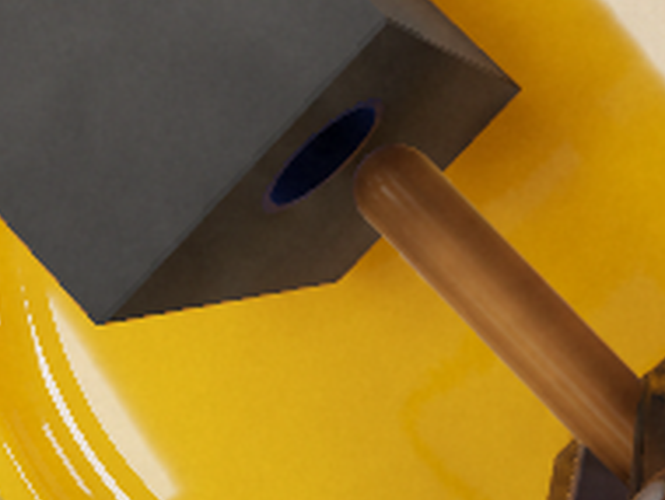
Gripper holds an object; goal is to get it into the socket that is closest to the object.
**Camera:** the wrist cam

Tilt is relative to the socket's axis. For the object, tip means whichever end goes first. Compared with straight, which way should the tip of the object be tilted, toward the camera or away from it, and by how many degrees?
Away from the camera, 7.7°
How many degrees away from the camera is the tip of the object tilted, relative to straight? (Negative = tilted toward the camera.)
-7.7°
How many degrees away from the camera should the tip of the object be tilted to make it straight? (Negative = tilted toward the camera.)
7.7°
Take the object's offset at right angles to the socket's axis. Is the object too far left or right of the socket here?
right
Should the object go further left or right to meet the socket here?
left
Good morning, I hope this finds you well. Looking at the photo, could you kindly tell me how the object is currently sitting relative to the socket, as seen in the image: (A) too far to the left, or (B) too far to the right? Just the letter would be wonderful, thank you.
B
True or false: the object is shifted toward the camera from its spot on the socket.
False
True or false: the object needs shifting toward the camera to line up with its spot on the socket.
True
